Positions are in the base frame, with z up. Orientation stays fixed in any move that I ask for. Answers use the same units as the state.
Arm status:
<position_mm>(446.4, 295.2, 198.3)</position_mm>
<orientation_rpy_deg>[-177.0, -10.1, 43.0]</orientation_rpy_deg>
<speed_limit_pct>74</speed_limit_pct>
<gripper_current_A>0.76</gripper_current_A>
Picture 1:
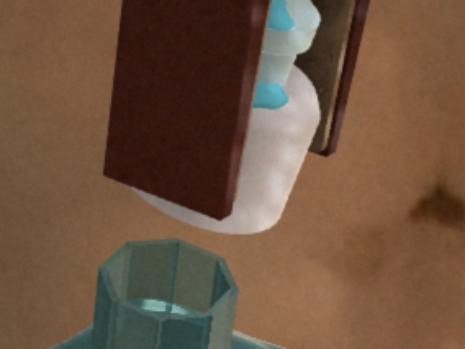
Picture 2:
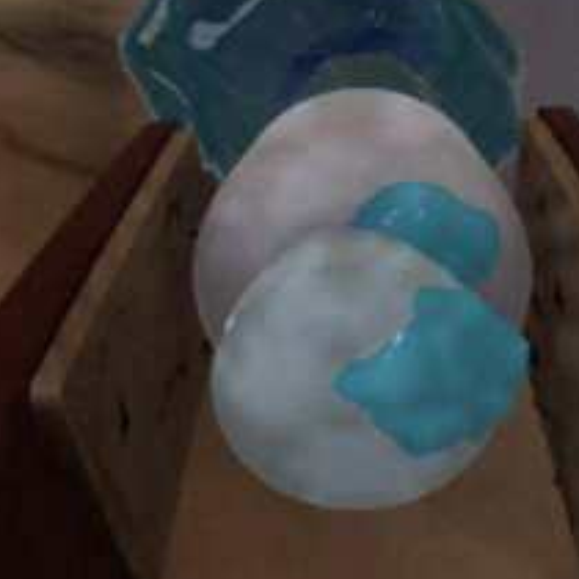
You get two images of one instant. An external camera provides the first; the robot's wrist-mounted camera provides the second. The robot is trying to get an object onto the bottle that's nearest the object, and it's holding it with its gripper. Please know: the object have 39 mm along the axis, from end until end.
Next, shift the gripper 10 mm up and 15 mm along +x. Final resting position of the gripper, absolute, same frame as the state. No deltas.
(461.4, 295.2, 208.3)
